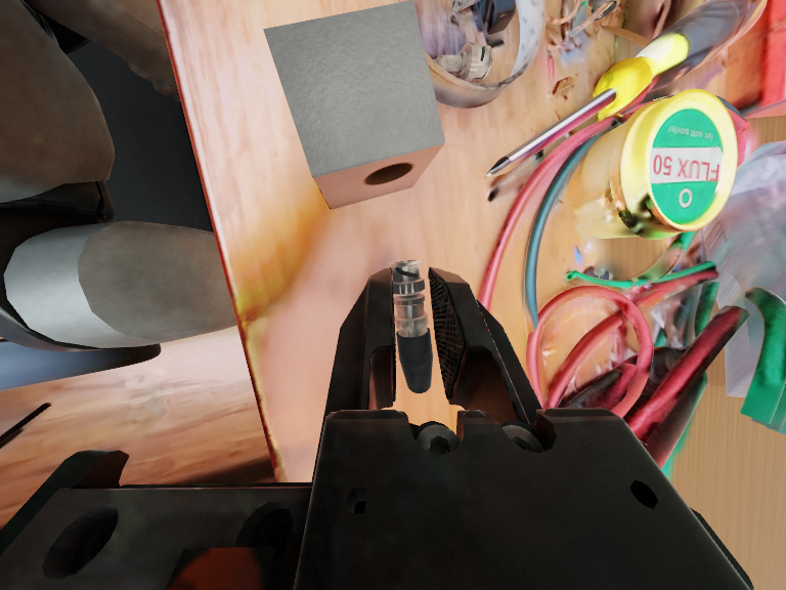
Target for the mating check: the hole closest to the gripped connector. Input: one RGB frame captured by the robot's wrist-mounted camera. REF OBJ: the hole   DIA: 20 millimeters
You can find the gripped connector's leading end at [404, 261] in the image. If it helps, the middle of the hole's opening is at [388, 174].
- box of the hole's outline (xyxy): [364, 163, 412, 184]
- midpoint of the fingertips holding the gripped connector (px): [406, 272]

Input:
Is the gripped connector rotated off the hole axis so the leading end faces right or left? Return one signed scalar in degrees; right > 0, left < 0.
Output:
9

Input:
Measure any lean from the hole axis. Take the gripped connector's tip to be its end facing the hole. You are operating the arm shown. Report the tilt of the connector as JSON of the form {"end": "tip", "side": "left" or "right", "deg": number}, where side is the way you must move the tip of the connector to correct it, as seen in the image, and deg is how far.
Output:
{"end": "tip", "side": "left", "deg": 9}
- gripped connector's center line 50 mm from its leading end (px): [417, 369]
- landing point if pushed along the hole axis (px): [380, 175]
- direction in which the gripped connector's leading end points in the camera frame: [-0.13, -0.97, -0.20]

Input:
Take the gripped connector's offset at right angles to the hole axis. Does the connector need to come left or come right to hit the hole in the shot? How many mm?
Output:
Right, 3 mm

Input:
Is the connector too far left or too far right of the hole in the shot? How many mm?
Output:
Left, 3 mm

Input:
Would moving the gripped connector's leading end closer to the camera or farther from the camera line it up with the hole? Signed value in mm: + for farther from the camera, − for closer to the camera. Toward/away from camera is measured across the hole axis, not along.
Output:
3

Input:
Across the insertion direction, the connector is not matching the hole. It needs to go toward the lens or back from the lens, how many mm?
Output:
Back from the lens, 3 mm.
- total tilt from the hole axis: 9°
